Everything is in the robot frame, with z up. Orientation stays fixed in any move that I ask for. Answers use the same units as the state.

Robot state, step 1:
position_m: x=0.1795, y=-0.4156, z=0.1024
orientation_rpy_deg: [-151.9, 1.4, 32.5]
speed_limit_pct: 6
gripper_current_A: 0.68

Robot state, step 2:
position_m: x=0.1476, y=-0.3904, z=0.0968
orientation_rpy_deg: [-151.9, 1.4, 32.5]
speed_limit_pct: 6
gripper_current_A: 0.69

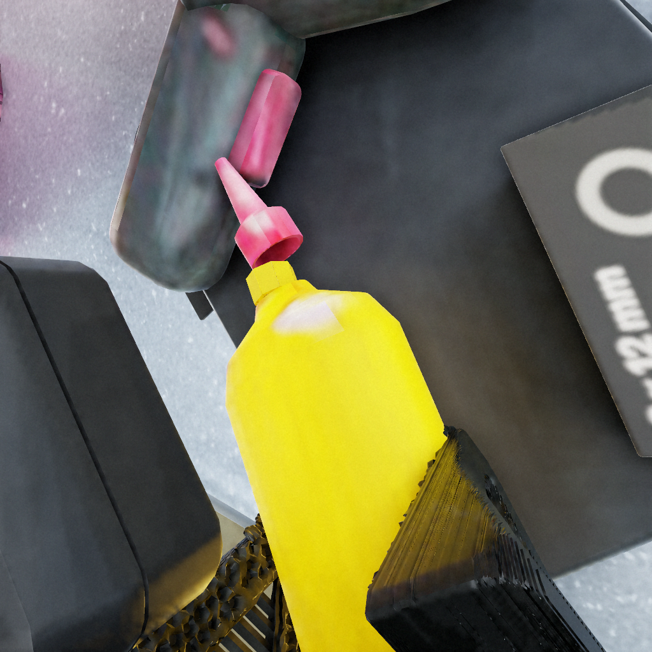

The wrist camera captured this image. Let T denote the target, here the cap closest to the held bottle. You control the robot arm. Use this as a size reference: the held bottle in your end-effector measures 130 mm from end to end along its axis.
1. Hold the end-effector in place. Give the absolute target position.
x=0.1476, y=-0.3904, z=0.0968

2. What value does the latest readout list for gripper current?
0.69 A

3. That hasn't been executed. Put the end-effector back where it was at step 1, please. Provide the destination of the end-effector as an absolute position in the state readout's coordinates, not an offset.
x=0.1795, y=-0.4156, z=0.1024
